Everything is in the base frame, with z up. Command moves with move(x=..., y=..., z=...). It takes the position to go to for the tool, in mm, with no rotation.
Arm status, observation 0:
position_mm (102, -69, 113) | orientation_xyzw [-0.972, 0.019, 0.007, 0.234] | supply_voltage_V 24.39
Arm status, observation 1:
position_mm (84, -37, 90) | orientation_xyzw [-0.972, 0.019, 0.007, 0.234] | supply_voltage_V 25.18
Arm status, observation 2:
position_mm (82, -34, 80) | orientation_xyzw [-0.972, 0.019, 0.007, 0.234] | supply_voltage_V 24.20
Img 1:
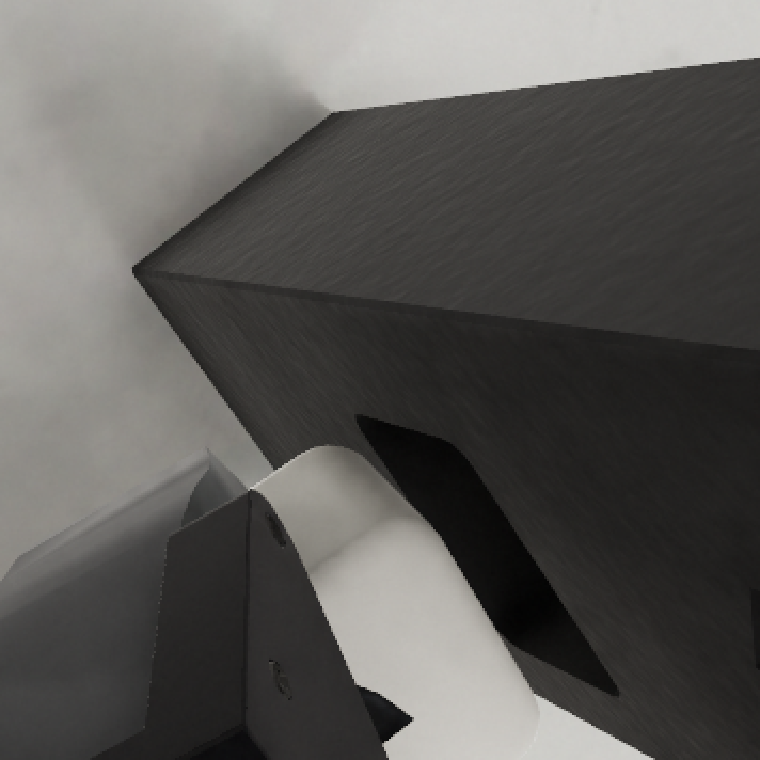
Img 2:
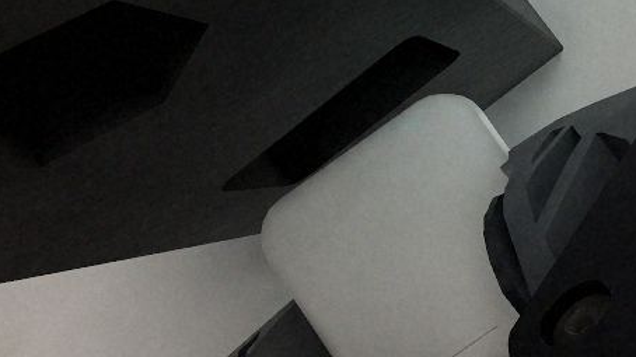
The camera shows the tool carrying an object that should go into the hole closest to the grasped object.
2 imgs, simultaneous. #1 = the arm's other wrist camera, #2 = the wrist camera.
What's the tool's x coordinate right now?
82
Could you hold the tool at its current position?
move(x=82, y=-34, z=80)
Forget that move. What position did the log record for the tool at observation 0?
(102, -69, 113)
